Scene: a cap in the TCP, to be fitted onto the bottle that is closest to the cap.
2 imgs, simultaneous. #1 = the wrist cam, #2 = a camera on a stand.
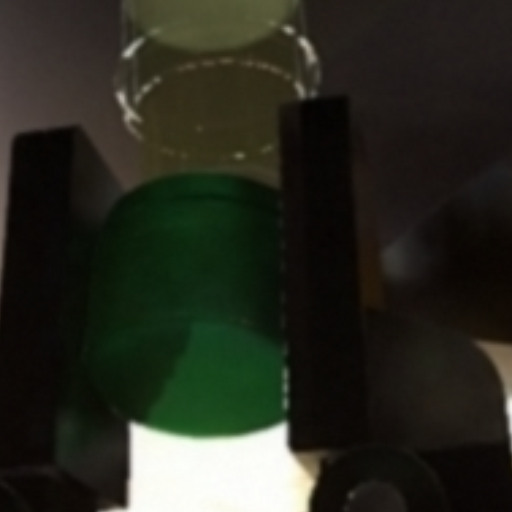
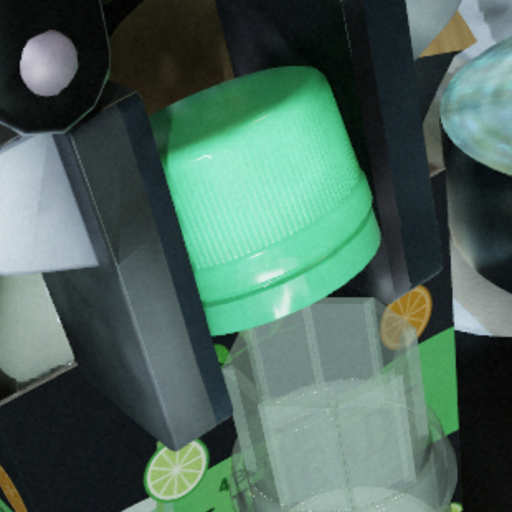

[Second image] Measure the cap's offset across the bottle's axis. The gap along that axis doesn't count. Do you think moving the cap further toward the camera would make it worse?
No
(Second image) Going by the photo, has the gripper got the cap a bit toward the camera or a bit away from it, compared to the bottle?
A bit away from the camera, 4.2 mm.
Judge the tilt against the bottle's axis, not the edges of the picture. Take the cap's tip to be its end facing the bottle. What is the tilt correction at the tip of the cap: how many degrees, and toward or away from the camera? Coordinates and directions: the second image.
10° away from the camera
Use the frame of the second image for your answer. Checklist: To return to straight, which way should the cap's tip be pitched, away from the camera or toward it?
The tip should be pitched 10° away from the camera.
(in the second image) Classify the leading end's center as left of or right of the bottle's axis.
Left
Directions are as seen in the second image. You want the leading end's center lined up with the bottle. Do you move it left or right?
Right
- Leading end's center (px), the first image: (210, 244)
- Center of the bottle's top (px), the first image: (226, 205)
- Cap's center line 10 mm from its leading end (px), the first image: (204, 316)
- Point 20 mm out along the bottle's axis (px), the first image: (236, 362)
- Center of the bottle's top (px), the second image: (318, 348)
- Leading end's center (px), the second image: (266, 275)
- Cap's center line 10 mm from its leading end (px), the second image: (232, 190)
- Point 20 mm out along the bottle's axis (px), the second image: (287, 182)
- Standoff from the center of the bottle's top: 7.6 mm
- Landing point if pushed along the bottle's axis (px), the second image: (278, 333)
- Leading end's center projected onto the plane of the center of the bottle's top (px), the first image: (206, 186)
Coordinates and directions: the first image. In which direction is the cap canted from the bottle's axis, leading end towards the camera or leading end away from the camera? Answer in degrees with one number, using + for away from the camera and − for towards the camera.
13
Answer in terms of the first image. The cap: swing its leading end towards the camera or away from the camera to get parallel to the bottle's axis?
Towards
